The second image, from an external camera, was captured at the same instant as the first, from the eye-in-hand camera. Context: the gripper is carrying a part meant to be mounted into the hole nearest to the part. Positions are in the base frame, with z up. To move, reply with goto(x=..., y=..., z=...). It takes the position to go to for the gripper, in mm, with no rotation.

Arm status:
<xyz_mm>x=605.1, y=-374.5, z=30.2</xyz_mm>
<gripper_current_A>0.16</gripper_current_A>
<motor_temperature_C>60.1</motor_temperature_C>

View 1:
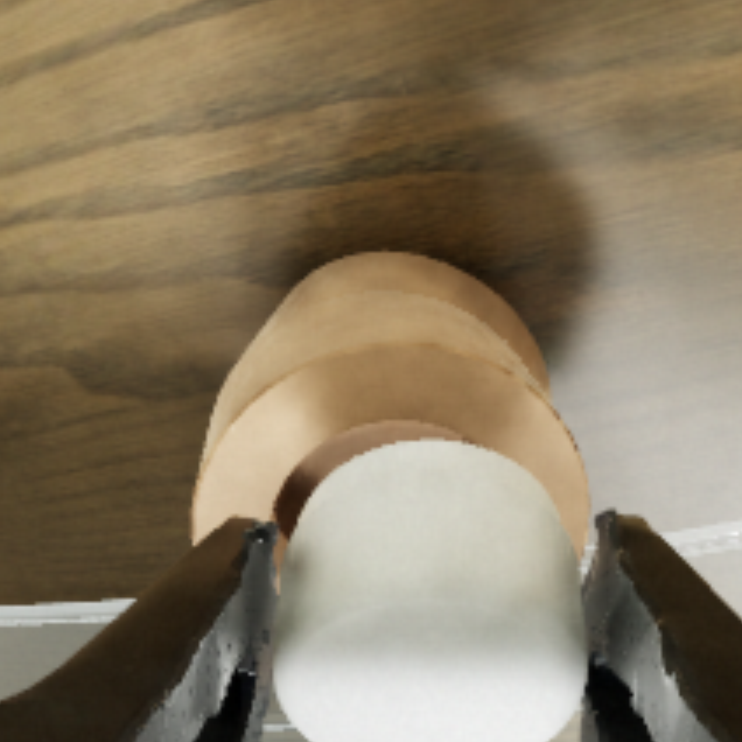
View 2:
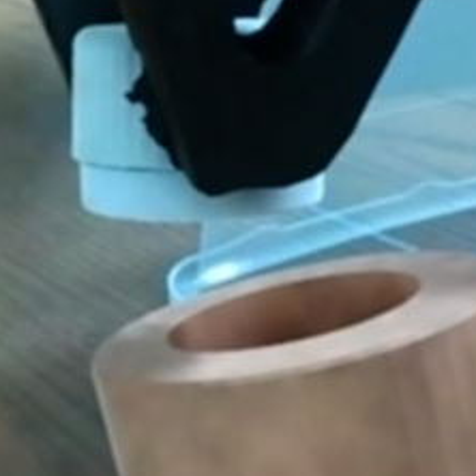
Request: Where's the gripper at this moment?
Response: x=605.1, y=-374.5, z=30.2
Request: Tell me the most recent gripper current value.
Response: 0.16 A
